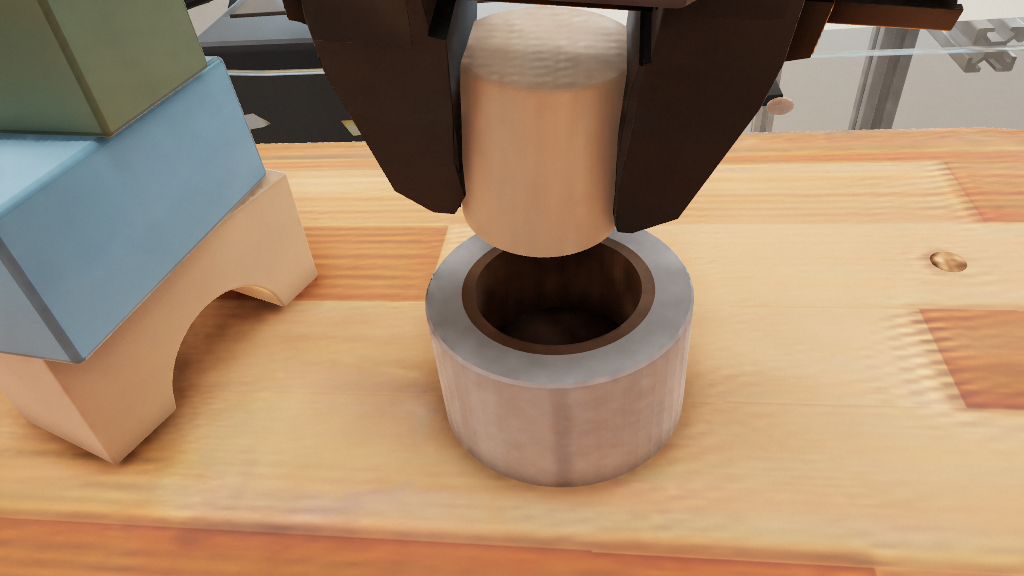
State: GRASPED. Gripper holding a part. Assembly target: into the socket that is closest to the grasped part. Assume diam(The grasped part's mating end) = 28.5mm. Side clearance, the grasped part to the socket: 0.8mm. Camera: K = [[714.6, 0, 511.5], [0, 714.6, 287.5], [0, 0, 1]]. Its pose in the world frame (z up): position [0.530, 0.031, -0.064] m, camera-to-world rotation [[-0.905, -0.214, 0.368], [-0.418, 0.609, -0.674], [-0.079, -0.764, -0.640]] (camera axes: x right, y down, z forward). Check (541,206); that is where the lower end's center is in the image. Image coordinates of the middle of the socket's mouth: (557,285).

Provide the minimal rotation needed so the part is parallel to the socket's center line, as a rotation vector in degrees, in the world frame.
[2, 5, 0]
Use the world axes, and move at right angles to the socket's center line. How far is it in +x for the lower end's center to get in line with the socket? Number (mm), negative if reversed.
-5.3
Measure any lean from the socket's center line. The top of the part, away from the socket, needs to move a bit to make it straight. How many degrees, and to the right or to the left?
4° to the left
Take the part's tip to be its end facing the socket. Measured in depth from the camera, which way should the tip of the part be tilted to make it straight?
Toward the camera
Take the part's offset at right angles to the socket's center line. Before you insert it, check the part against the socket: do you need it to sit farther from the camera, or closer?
Closer
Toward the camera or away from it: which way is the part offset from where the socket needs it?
Away
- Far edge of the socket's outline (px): (553,236)
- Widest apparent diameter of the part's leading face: 159 px
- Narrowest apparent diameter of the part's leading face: 97 px
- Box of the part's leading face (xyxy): [462, 161, 620, 259]
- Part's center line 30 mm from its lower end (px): (545,46)
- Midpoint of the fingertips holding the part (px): (542,170)
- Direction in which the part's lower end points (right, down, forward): [0.01, 0.72, 0.69]
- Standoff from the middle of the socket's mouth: 11.6 mm
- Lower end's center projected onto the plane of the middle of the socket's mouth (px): (544,258)
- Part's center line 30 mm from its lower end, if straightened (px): (531,41)
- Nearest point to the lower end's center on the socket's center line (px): (554,233)
